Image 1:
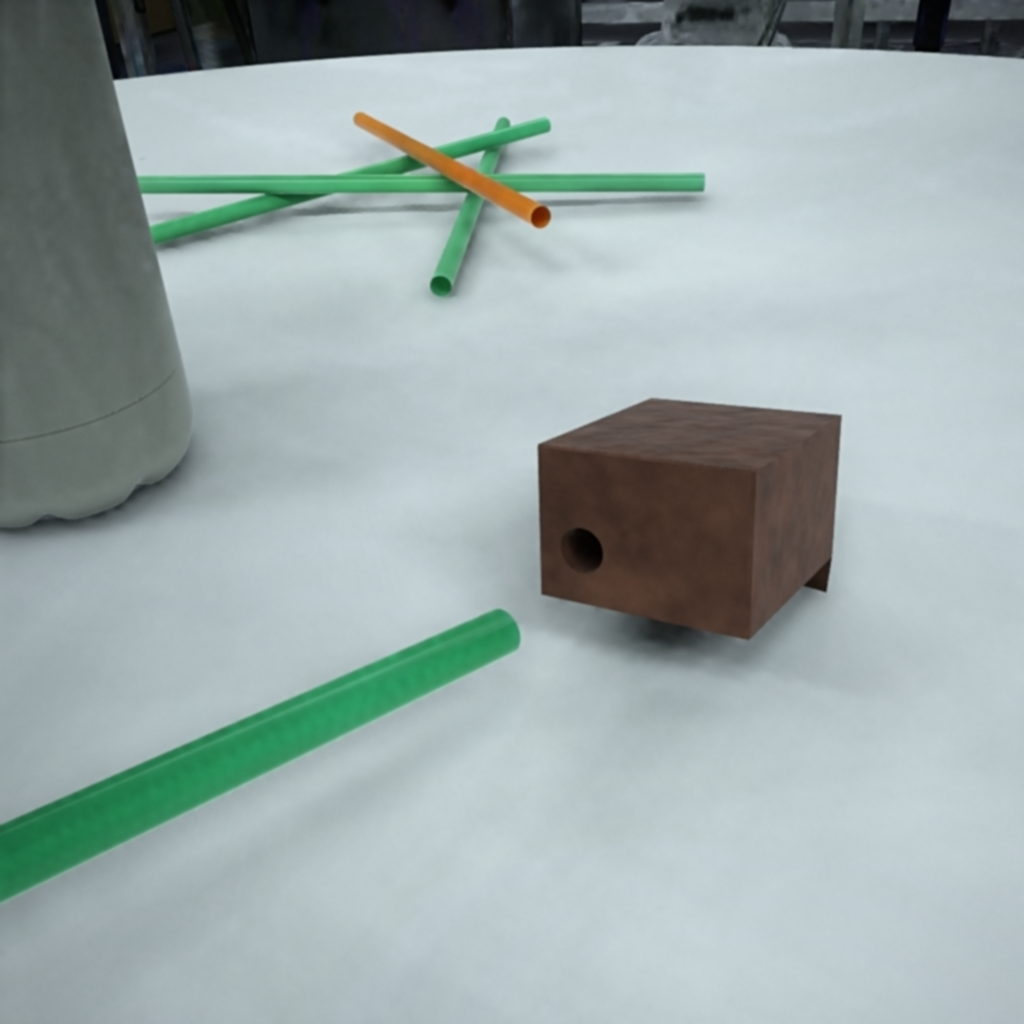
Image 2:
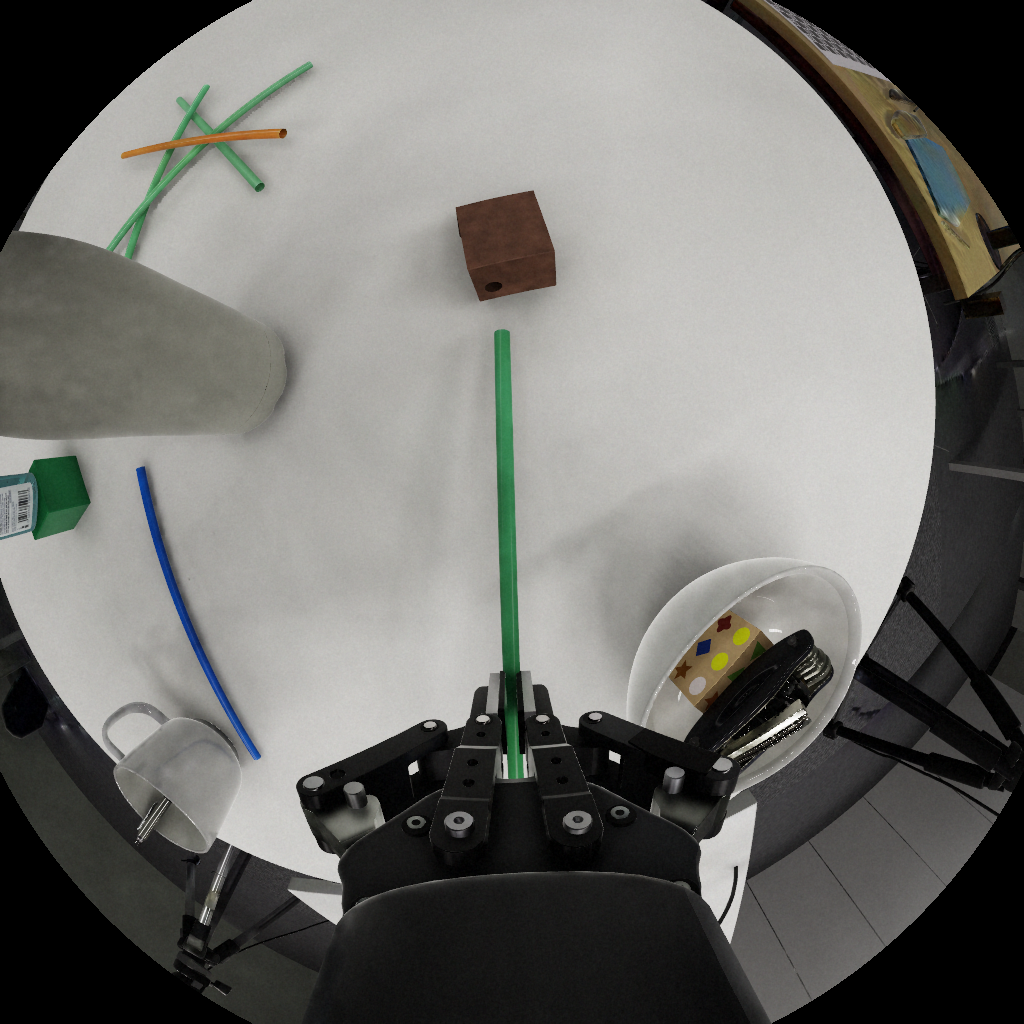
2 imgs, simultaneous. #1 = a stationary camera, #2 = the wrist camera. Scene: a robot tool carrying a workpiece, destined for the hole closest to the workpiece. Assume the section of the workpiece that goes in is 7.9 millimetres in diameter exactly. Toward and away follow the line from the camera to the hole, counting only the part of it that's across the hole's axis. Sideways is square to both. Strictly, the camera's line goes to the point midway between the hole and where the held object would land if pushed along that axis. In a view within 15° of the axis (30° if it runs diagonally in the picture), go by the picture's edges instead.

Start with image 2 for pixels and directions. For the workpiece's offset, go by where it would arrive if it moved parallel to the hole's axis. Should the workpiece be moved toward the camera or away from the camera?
toward the camera

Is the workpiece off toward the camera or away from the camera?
away from the camera

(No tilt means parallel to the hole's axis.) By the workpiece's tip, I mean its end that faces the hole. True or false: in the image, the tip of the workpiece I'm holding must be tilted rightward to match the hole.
False
